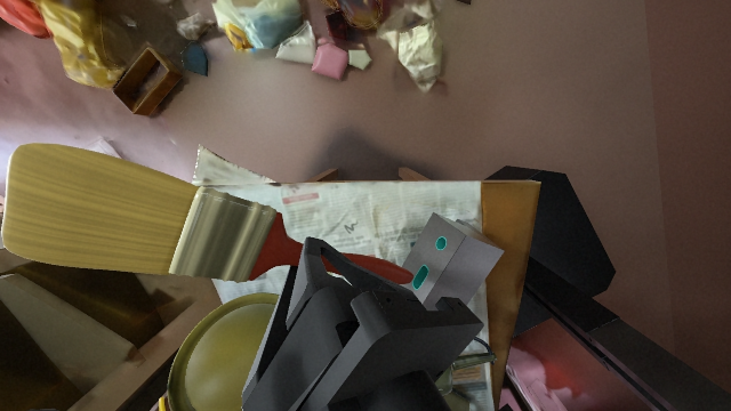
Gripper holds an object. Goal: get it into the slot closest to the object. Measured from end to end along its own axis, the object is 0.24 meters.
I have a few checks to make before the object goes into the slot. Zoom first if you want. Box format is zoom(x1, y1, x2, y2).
zoom(330, 230, 450, 350)
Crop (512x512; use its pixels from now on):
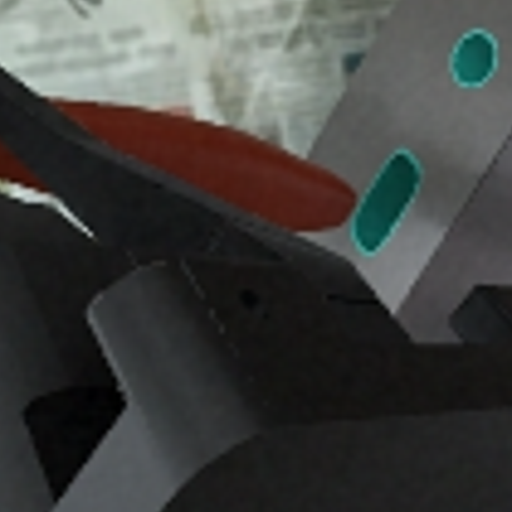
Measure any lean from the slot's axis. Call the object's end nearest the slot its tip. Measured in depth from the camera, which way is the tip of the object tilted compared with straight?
Away from the camera
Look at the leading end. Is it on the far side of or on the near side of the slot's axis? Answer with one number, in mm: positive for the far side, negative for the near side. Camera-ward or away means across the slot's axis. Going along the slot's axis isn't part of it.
1.8
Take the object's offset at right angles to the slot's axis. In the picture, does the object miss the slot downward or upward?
It misses downward in the picture.
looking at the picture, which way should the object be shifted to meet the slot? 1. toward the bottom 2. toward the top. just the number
2
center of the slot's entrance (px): (385, 202)
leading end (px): (351, 207)
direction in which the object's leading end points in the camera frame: [0.81, 0.32, 0.50]
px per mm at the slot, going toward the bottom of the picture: 4.5
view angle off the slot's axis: 49°
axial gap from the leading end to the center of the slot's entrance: 7.9 mm
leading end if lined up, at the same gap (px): (358, 195)
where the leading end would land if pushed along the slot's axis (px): (377, 214)
